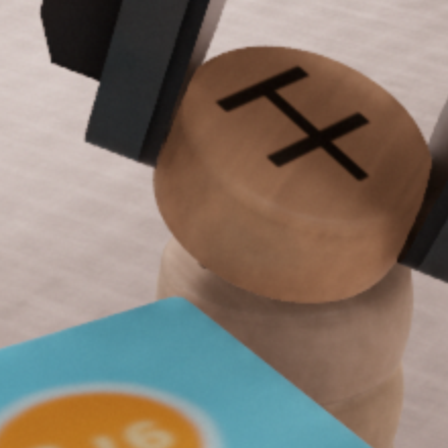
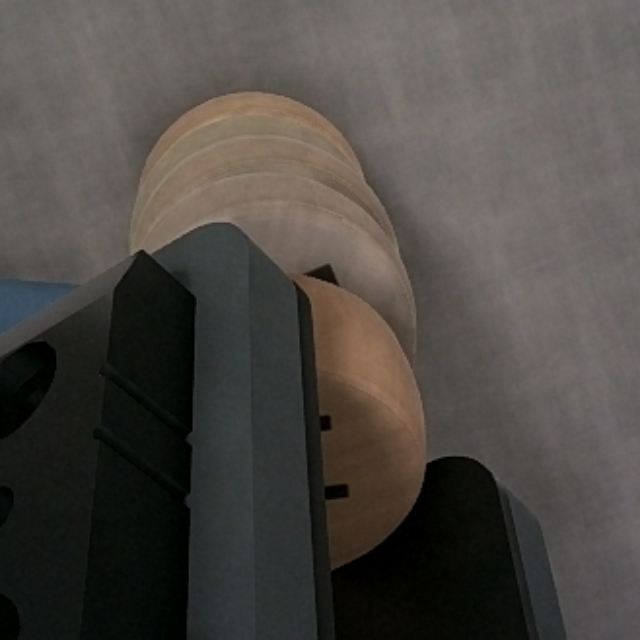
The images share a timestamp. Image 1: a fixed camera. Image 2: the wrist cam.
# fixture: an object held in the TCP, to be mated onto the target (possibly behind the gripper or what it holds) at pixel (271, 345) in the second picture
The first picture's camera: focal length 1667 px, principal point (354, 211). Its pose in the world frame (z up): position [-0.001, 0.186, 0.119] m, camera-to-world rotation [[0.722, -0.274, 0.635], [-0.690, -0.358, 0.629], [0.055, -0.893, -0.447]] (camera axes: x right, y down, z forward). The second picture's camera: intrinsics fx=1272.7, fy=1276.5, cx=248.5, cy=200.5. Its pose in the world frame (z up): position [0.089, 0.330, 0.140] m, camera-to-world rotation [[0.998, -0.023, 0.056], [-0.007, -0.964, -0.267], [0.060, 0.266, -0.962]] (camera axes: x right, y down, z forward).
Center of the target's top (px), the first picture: (286, 253)
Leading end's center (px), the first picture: (275, 210)
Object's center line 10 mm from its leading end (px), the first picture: (308, 134)
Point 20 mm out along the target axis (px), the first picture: (295, 61)
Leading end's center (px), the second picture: (247, 382)
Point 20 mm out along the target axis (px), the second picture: (294, 458)
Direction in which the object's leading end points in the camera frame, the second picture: [-0.07, -0.62, 0.78]
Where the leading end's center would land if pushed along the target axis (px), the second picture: (243, 354)
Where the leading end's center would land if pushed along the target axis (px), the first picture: (273, 262)
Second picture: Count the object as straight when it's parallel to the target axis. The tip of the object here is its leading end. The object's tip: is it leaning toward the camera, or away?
toward
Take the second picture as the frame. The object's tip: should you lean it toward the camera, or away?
away
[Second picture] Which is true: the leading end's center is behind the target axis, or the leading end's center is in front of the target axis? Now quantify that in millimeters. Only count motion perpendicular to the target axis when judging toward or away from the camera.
0.3 mm behind
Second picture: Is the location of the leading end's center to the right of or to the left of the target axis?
Left
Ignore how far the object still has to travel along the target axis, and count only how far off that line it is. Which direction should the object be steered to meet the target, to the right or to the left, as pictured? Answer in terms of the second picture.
It should be steered to the right.
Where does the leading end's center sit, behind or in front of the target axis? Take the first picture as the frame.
In front
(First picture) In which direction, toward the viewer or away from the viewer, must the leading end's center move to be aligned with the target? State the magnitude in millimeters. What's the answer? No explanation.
2.0 mm away
